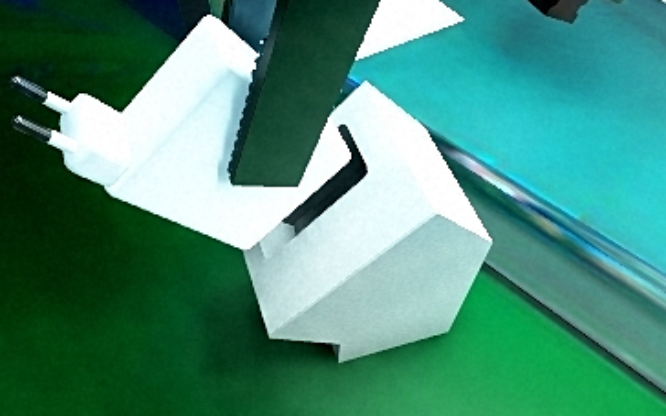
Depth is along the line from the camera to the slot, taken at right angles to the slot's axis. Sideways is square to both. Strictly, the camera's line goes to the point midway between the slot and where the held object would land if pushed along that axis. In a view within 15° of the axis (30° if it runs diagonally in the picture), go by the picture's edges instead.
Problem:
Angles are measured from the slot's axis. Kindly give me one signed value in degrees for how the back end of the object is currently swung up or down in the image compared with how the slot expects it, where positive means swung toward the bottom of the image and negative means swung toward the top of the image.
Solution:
-6°
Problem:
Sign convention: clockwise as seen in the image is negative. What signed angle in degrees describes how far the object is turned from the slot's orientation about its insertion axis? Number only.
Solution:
5
